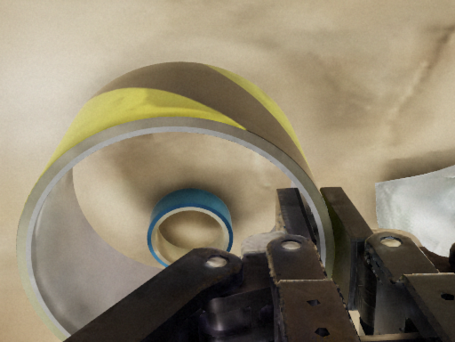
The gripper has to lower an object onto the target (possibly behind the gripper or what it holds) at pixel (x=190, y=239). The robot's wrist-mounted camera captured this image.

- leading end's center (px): (183, 180)
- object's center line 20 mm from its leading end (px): (181, 207)
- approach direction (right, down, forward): [-0.05, -0.48, 0.88]
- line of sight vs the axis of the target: 36 degrees
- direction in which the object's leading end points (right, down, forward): [-0.05, -0.43, 0.90]
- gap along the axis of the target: 7.2 mm
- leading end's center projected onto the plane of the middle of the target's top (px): (183, 170)
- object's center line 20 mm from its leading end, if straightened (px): (182, 210)

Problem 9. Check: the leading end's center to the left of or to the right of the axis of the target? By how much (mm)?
left, 3.2 mm

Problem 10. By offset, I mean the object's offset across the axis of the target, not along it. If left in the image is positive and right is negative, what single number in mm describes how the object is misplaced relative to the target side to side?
+3.2 mm

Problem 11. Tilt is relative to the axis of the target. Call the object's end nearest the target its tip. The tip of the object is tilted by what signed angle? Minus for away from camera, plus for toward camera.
-3°

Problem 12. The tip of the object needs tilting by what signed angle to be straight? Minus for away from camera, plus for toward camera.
+3°

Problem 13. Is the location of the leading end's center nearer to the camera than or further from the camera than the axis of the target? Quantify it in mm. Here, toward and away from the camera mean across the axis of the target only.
nearer, 31.2 mm

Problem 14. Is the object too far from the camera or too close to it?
Too close to the camera, by 31.2 mm.
